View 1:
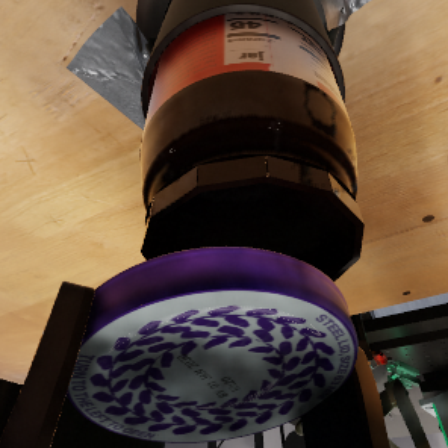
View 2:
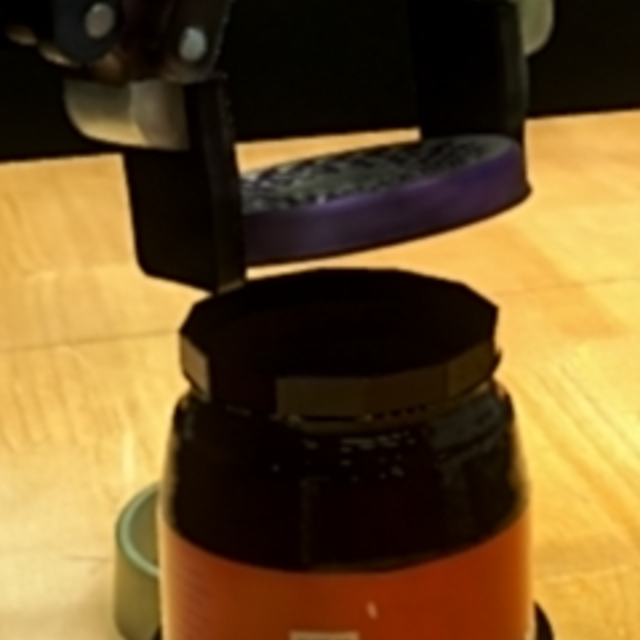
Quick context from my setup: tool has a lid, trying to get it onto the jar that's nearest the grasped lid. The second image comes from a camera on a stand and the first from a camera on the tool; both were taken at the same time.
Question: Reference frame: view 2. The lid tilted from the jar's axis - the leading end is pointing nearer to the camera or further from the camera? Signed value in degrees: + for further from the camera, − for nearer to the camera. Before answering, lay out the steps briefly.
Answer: If it were straight, the lid would be seen about 72° from end-on
It's seen about 81° from end-on
Its rear end leans 81 - 72 = 9° further from the camera, so its leading end points nearer to the camera
Answer: -9
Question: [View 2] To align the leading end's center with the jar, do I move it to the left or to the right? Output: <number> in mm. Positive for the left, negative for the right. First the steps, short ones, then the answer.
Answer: Leading end at [348, 224], jar at [340, 318]
Gap along the axis ≈ 22.1 mm
Pushed straight on, it lands at [352, 340]
Its miss has a component of 10.7 px to the right
Scale that way ≈ 5.47 px/mm
Offset = 10.7 / 5.47 = 2.0 mm
Answer: 2.0
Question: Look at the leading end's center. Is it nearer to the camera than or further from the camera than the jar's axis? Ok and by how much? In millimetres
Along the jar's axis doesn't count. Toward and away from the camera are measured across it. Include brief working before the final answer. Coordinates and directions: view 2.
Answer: View 2: leading end at [348, 224], jar at [340, 318]
View 1: leading end at [213, 345], jar at [252, 255]
Let g be the gap along the axis, d the offset away from view 2's camera, and s the offset to the right in view 2
s ≈ 2.0 mm
In view 2 it looks 16.7 mm out along the axis: 0.94 g + 0.35 d = 16.7
In view 1 it looks -10.7 mm across the axis (right is positive): 0.97 d + 0.25 s = -10.7
Solving: g = 22.1 mm, d = -11.5 mm
Answer: 11.5 mm nearer
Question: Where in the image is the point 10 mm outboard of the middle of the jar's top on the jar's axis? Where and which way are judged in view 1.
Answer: [254, 288]
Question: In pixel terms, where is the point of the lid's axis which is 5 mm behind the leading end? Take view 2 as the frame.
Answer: [343, 197]
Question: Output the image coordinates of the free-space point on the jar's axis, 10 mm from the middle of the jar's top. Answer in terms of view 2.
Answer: [339, 267]
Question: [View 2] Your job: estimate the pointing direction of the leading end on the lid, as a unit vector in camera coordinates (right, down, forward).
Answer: [0.17, 0.97, 0.18]
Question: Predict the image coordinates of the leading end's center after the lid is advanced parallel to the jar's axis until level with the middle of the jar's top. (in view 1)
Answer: [215, 267]
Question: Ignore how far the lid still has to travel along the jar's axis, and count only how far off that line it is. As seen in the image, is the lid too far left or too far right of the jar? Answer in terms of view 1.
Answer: Too far left
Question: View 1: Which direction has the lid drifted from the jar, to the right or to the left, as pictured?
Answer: It has drifted to the left.
